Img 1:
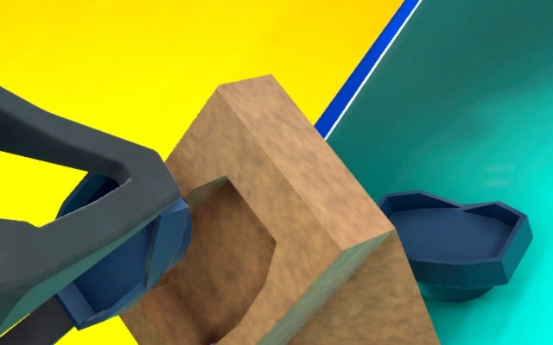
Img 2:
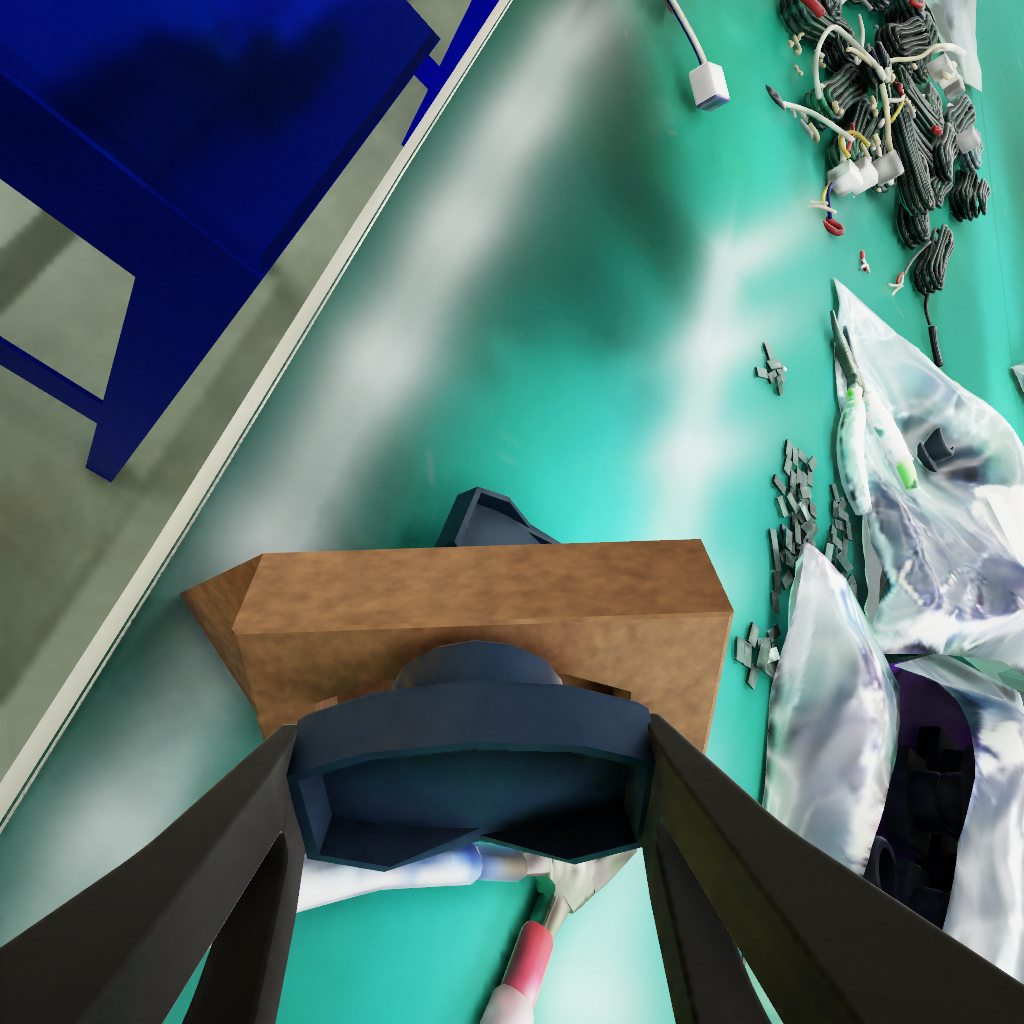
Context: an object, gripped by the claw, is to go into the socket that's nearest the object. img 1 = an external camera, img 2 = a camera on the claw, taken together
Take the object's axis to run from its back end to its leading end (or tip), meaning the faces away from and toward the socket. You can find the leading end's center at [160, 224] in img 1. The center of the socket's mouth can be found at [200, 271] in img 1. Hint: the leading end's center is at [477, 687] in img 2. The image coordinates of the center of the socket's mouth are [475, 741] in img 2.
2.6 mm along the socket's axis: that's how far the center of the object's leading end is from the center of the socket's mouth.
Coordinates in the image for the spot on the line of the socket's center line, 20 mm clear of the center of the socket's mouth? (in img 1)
[146, 291]
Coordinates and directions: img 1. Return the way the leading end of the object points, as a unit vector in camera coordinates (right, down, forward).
[0.63, -0.22, 0.75]
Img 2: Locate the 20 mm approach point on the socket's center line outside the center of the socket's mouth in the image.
[475, 841]
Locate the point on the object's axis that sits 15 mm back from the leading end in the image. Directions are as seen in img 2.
[476, 762]
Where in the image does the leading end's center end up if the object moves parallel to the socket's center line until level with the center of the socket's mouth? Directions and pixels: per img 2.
[477, 675]
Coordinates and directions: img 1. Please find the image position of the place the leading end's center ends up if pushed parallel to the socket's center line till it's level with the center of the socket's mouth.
[167, 222]
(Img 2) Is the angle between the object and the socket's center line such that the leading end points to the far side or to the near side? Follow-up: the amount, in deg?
1° to the near side
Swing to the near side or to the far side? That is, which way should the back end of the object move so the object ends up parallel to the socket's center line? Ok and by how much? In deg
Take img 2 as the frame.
1° to the near side
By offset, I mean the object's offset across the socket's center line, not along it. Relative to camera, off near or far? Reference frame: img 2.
Near
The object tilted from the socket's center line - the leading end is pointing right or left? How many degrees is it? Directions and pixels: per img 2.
0°
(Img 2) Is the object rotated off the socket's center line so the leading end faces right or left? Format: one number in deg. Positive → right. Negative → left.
0
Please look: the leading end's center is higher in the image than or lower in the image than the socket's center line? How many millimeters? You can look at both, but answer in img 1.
15.5 mm higher
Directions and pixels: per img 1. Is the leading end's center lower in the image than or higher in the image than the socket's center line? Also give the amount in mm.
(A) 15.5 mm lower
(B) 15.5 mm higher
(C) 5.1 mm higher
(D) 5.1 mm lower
B
